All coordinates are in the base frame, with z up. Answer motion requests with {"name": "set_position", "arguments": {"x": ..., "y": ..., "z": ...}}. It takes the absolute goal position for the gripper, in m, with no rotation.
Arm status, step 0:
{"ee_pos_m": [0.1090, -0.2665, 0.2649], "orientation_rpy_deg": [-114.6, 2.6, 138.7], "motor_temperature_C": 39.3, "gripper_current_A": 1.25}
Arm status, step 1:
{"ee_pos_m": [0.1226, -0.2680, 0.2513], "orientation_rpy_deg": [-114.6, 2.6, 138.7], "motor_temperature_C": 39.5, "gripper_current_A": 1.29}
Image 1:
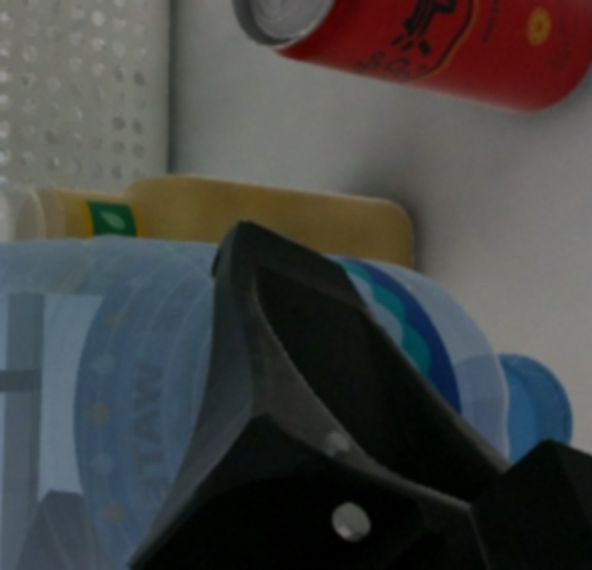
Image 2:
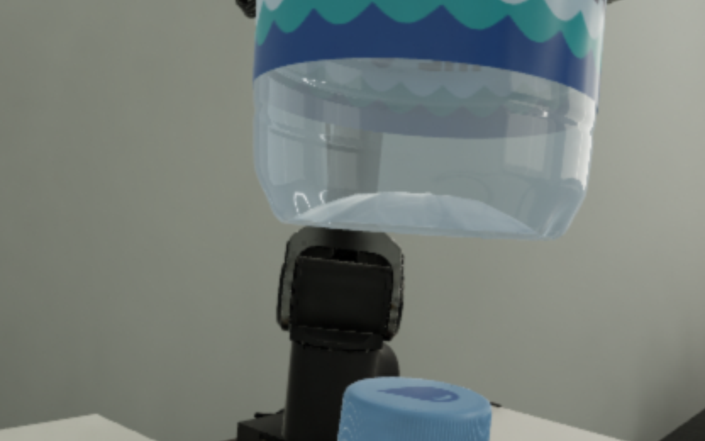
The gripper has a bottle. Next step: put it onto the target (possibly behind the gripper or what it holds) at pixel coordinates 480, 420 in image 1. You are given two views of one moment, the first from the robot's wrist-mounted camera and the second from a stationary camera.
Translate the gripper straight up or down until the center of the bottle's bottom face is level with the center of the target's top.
{"name": "set_position", "arguments": {"x": 0.1226, "y": -0.2680, "z": 0.2185}}

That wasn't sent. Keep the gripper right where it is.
{"name": "set_position", "arguments": {"x": 0.1226, "y": -0.2680, "z": 0.2513}}

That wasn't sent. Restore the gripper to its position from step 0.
{"name": "set_position", "arguments": {"x": 0.1090, "y": -0.2665, "z": 0.2649}}
